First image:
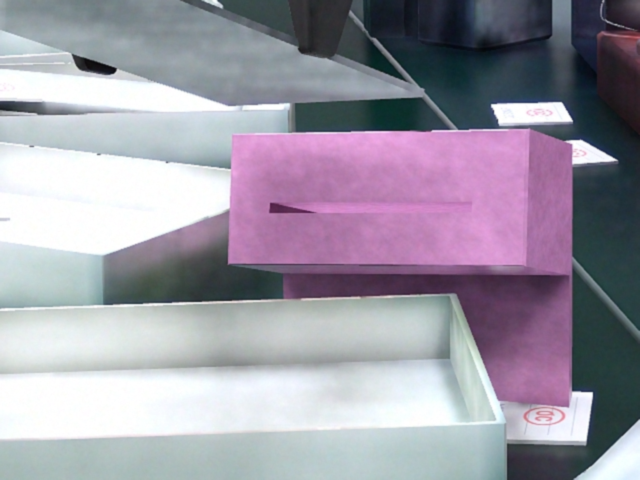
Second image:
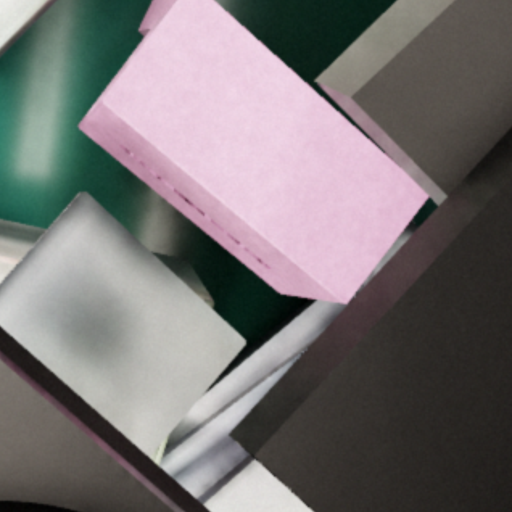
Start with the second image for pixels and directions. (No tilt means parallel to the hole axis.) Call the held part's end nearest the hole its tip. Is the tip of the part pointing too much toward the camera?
No

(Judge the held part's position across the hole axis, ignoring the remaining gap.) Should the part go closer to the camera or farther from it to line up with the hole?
Farther

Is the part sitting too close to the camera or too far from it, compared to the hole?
Too close

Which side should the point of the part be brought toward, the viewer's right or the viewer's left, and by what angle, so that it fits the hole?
The viewer's left, 4°

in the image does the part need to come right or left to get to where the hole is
left
